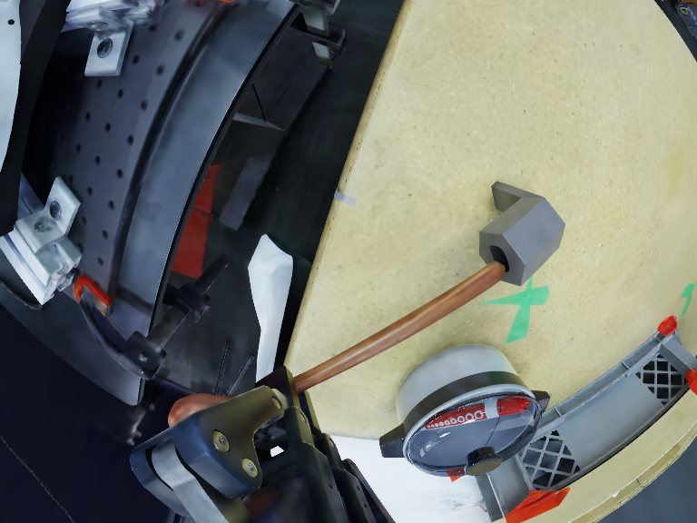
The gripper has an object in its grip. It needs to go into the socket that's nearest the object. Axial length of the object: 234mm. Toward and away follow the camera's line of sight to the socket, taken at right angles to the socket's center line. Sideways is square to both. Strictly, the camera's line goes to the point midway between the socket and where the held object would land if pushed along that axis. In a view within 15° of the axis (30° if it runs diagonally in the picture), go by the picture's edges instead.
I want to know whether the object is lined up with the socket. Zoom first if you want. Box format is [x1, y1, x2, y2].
[440, 230, 540, 330]
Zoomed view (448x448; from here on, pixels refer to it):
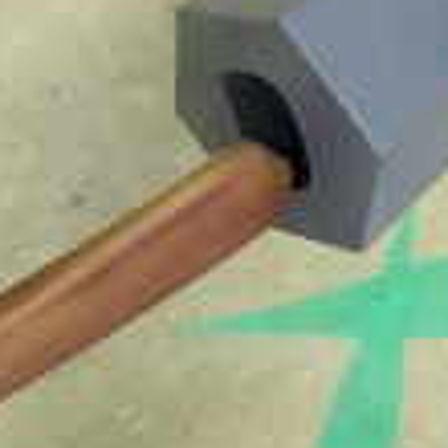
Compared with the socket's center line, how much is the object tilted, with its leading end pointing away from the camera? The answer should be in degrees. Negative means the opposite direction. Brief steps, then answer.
If it were straight, the object would be seen about 59° from end-on
It's seen about 67° from end-on
Its rear end leans 67 - 59 = 8° further from the camera, so its leading end points nearer to the camera
So: -8
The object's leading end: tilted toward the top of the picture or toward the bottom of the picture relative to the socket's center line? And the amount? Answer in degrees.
6° down
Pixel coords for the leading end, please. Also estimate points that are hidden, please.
(285, 165)
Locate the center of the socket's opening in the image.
(269, 132)
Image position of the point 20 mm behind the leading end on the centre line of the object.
(156, 251)
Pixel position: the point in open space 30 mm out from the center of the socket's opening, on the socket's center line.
(95, 278)
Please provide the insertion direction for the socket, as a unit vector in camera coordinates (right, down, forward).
[0.82, -0.55, 0.14]
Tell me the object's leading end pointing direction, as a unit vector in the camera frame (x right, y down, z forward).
[0.86, -0.50, -0.03]
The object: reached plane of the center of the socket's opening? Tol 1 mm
yes
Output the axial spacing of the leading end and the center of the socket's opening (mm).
0.6
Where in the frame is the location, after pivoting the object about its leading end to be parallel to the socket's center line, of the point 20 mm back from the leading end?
(174, 262)
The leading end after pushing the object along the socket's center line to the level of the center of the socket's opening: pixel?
(288, 162)
